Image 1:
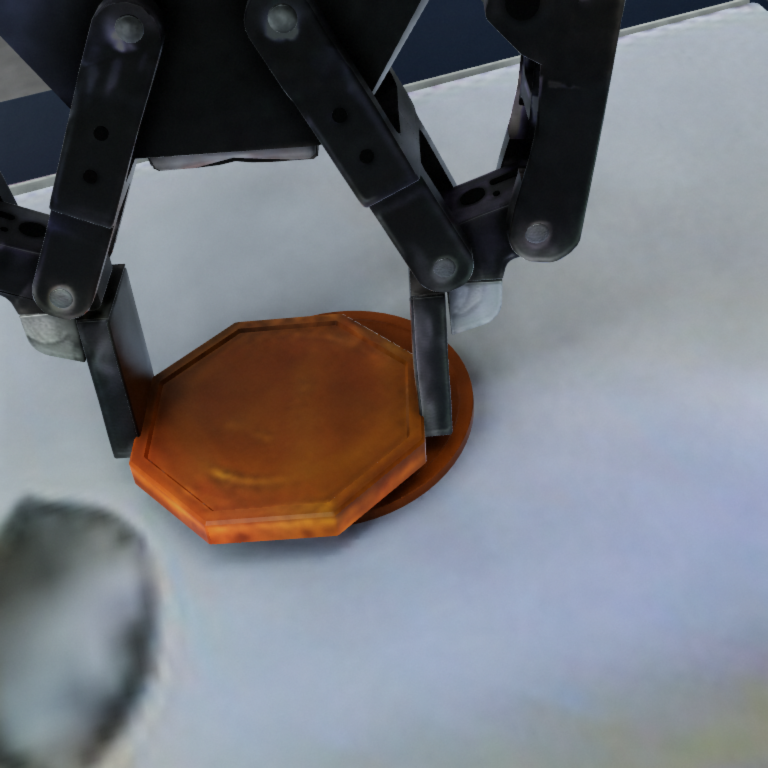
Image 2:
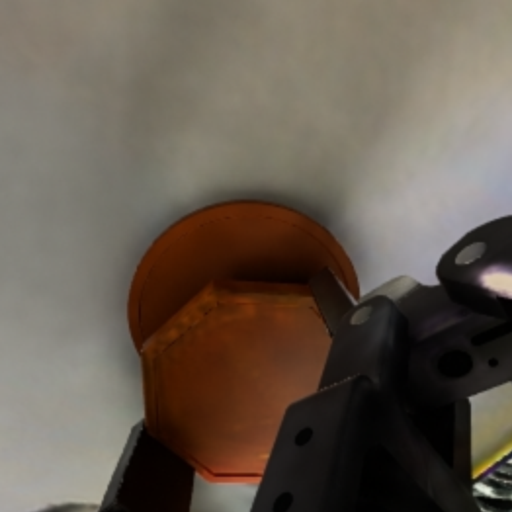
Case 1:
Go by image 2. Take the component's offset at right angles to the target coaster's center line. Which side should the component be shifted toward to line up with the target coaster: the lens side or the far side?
the lens side

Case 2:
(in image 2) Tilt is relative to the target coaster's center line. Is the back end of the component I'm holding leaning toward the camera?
Yes.

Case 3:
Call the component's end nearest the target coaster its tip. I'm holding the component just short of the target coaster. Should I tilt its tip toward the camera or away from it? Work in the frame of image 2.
Toward the camera.
